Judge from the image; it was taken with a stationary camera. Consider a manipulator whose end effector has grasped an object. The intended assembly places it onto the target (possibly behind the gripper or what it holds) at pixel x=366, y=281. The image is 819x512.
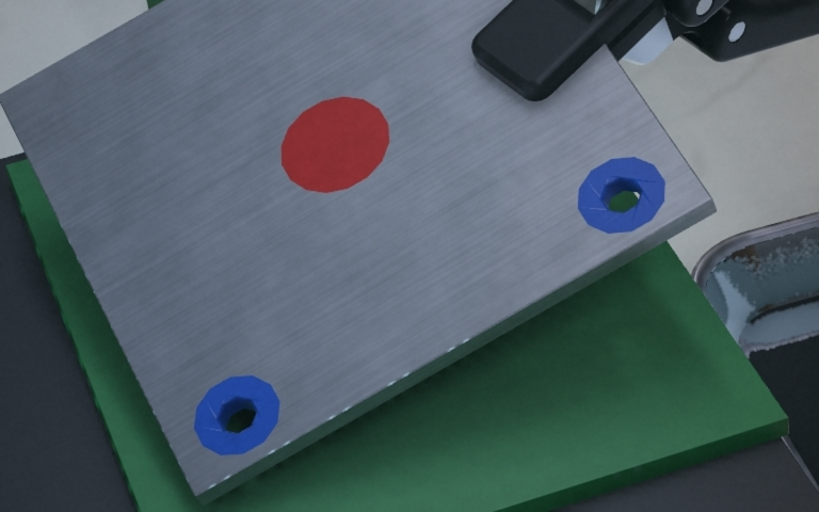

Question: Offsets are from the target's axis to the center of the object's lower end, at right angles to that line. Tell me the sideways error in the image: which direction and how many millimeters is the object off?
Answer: Left, 1 mm

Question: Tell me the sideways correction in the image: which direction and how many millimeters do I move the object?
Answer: Right, 1 mm

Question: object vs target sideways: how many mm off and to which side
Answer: 1 mm, left

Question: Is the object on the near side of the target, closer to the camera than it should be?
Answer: No

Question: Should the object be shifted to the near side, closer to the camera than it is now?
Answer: Yes

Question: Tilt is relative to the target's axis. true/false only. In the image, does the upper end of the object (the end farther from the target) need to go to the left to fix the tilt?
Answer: false

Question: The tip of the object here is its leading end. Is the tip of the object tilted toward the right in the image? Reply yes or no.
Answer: yes

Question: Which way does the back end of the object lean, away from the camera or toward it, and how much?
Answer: Toward the camera, 17 degrees.

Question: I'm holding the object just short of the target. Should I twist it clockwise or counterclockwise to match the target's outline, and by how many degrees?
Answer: Clockwise, 3 degrees.

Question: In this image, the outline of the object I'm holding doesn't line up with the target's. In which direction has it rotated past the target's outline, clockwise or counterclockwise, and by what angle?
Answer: Counterclockwise, 3°.
